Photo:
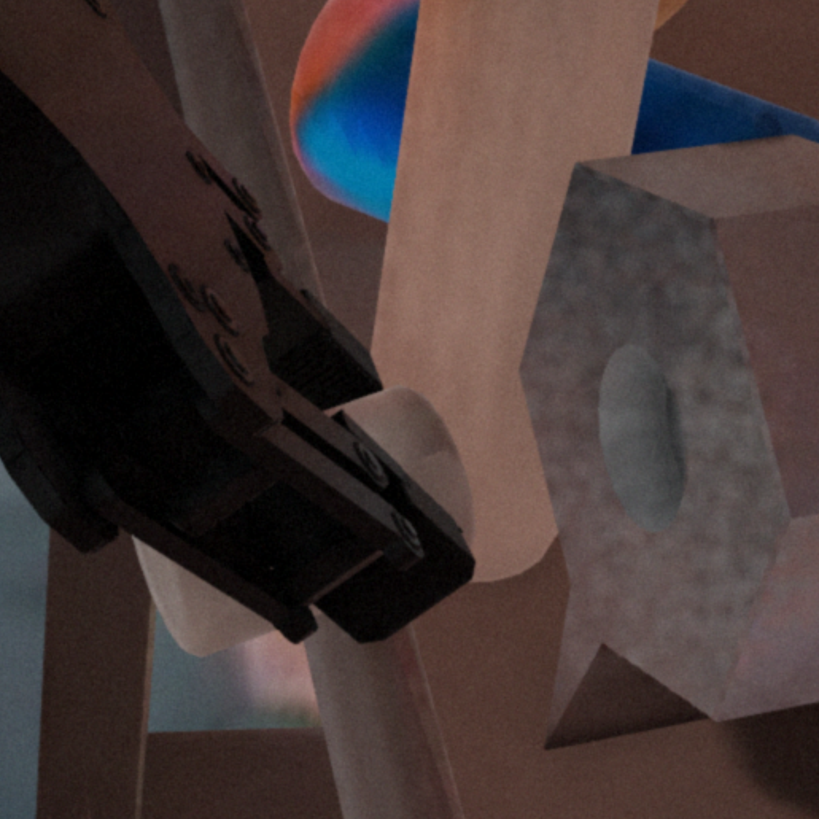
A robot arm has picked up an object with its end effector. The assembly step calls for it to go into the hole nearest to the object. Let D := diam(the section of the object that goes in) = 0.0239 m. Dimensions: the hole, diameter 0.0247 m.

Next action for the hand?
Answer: Swing the object's tail end 10° toward the top of the picture and 5° toward the viewer, pivoting on its leading end. Shift the object 0.6 mm away from the viewer. Then slide it straight in.
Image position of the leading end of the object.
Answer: x=438, y=470
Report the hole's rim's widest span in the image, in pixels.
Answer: 188
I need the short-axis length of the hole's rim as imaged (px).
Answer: 82
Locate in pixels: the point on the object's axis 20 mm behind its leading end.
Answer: x=295, y=521
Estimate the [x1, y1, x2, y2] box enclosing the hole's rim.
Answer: [598, 345, 685, 531]
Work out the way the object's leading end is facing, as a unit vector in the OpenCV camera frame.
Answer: [0.91, -0.32, 0.27]
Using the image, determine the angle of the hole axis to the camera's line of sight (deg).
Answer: 64
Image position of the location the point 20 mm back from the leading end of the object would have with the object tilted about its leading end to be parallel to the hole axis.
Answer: x=292, y=494
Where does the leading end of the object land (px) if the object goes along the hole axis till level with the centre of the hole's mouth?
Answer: x=642, y=437
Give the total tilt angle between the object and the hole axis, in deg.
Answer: 11
